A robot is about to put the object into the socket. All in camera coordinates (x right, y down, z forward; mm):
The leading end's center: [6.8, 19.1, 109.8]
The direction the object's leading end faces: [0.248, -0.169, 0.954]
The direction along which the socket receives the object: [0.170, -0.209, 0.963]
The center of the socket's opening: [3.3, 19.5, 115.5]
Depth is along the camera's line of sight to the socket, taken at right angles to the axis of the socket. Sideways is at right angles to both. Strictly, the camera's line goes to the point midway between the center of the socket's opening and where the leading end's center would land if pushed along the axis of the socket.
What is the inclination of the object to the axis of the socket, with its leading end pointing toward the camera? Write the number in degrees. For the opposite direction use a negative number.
-1

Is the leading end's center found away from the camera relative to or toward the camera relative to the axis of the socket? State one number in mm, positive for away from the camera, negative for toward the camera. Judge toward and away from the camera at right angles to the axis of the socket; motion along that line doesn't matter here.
-2.8

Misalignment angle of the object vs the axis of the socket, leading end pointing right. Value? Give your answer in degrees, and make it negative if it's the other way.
5

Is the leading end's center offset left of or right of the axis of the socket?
Right
